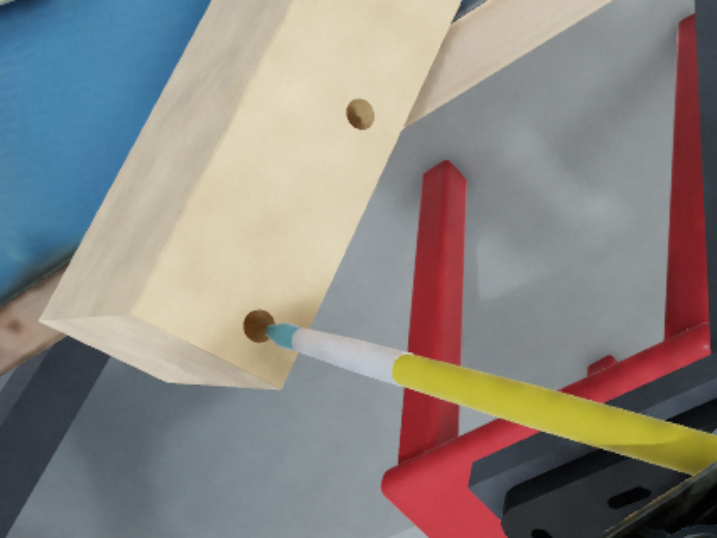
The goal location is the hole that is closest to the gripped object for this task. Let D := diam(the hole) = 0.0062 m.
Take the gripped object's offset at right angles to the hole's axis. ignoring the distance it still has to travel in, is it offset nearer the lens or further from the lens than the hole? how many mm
further from the lens, 1 mm
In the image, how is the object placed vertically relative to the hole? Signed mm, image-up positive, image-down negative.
-1 mm
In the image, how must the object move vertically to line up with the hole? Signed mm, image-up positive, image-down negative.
+1 mm
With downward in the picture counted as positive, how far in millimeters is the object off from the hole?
+1 mm
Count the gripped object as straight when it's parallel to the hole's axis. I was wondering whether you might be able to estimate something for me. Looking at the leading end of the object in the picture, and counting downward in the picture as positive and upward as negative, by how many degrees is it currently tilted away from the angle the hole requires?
-9°
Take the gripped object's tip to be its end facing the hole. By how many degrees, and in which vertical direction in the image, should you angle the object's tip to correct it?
9° down
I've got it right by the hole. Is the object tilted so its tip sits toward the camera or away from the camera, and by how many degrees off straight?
Tip toward the camera, 4°
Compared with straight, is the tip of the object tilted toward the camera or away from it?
The tip is tilted 4° toward the camera.
